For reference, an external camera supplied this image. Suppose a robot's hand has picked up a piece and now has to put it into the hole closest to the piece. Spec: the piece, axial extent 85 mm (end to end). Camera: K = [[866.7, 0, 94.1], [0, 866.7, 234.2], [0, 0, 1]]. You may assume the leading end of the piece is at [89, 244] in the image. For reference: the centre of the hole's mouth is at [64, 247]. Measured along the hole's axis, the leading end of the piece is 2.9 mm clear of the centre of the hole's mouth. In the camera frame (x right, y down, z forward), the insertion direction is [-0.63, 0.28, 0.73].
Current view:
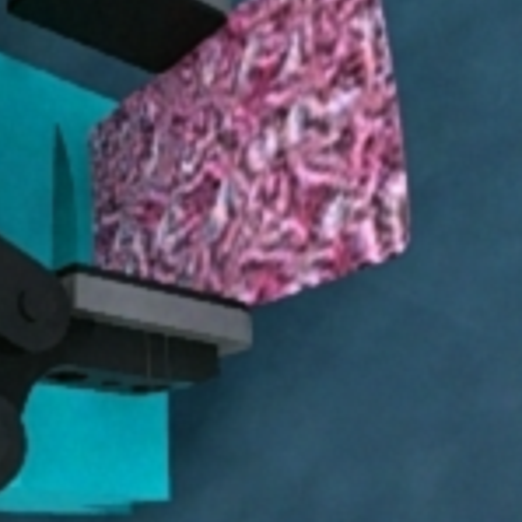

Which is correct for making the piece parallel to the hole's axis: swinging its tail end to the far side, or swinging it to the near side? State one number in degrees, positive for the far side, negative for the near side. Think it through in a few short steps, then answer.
If it were straight, the piece would be seen about 43° from end-on
It's seen about 35° from end-on
Its tail end leans 43 - 35 = 8° to the near side, so its leading end points to the far side
=> 8
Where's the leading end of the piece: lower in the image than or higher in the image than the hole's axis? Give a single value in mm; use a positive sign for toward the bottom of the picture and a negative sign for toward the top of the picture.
1.7
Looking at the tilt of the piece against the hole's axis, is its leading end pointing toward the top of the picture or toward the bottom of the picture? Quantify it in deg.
4° down
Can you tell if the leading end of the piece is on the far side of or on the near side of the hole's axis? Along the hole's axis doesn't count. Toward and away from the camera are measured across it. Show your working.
Leading end at [89, 244], hole at [64, 247]
Gap along the axis ≈ 2.9 mm
Pushed straight in, it lands at [81, 248]
Its miss has a component of 14.7 px to the far side
Scale that way ≈ 3.37 px/mm
Offset = 14.7 / 3.37 = 4.4 mm
=> Far side
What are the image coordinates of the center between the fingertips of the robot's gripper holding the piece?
[191, 174]
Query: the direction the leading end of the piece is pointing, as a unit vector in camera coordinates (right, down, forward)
[-0.50, 0.31, 0.81]
